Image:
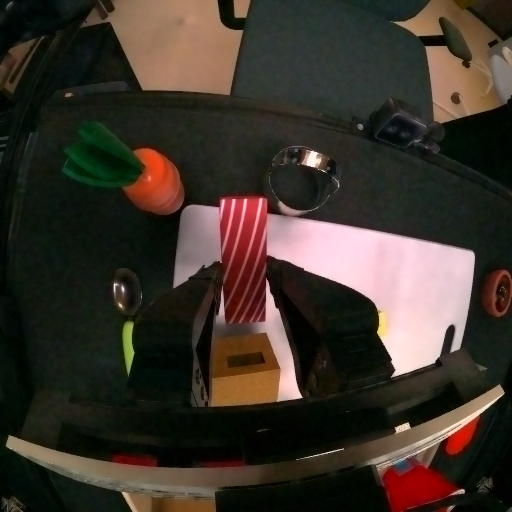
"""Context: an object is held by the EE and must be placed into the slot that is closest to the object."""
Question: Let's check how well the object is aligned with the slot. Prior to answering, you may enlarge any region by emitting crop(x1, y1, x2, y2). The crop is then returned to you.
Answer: crop(120, 160, 410, 450)
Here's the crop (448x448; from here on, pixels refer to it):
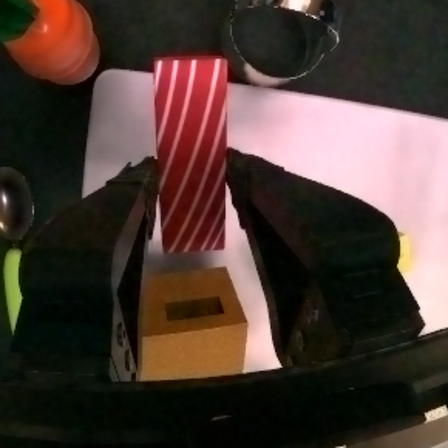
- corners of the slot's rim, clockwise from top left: (164, 303), (218, 296), (224, 313), (167, 321)
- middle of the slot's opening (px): (194, 308)
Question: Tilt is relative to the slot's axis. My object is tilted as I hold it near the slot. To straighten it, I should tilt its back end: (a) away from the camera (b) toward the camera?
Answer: b
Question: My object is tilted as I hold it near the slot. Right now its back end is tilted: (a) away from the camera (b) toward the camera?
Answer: a
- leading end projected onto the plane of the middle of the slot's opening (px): (194, 307)
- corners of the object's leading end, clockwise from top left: (161, 240), (220, 236), (224, 250), (163, 255)
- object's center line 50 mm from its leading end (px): (190, 129)
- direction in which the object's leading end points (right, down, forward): [0.00, 0.94, 0.35]
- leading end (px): (192, 245)
